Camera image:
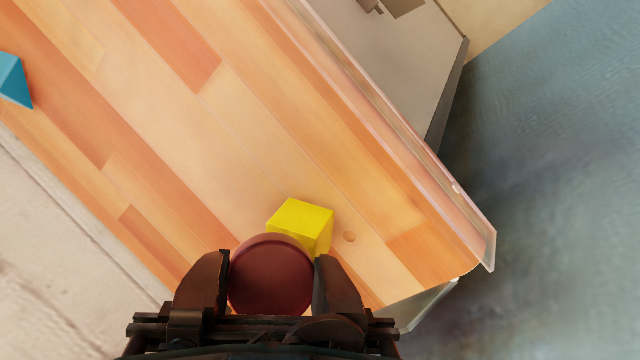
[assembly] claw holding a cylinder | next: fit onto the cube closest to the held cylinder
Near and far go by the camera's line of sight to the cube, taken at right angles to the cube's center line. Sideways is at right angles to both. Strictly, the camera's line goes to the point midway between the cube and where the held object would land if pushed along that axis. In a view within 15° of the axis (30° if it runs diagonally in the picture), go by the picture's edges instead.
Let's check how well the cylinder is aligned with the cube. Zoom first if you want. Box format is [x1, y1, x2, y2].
[200, 210, 350, 360]
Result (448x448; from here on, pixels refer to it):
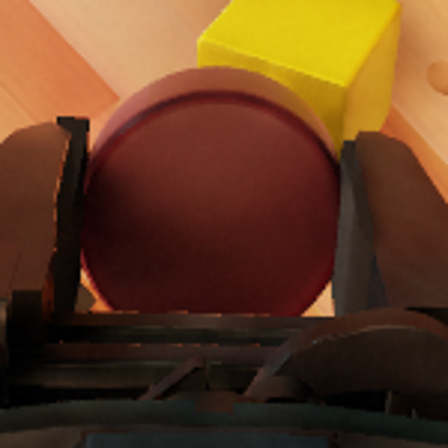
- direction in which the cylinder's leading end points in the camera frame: [-0.12, -0.13, 0.98]
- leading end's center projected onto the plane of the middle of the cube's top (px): (266, 114)

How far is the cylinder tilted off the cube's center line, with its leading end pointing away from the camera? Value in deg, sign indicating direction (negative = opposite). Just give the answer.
33.4
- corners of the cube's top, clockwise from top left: (196, 38), (347, 88), (334, 209), (193, 158)

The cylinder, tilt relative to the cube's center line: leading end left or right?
left

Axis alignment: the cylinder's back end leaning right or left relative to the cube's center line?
right

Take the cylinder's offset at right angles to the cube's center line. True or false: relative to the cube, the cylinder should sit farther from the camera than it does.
True

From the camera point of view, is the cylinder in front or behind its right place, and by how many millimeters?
In front, 2.3 mm
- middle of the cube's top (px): (266, 125)
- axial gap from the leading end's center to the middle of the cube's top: 20.0 mm
